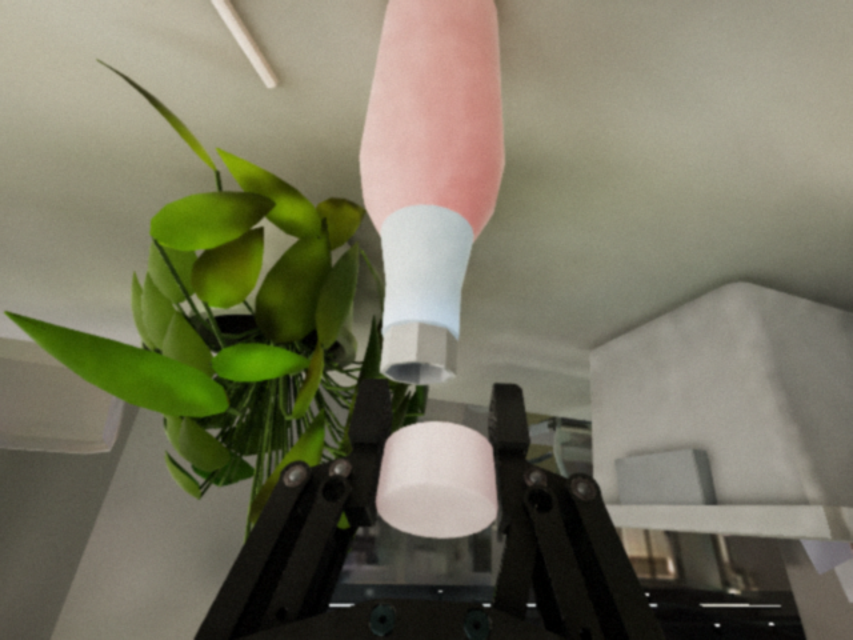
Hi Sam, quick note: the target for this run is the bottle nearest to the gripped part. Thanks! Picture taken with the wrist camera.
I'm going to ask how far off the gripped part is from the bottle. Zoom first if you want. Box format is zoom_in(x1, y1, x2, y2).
zoom_in(310, 260, 610, 560)
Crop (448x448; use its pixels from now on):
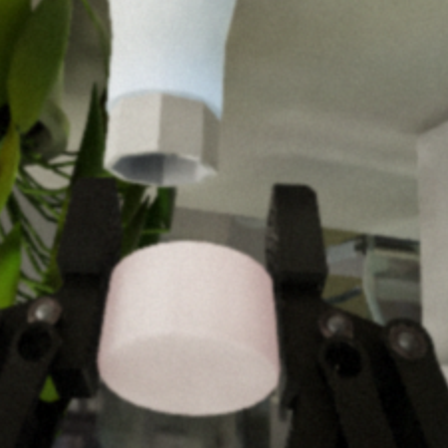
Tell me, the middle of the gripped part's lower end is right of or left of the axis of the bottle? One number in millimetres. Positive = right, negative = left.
7.3
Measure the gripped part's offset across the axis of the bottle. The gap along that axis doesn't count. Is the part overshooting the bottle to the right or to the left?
right
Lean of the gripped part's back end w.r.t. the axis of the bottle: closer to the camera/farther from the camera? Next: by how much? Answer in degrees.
closer, 23.9°
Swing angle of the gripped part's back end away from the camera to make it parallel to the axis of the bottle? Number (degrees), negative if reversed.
23.9
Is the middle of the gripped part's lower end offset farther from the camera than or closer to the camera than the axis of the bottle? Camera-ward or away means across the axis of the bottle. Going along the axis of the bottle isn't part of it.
closer
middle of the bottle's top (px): (160, 170)
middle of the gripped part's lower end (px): (191, 290)
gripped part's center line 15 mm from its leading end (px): (188, 373)
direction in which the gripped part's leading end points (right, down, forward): [0.06, -0.64, 0.77]
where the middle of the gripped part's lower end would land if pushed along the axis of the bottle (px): (196, 158)
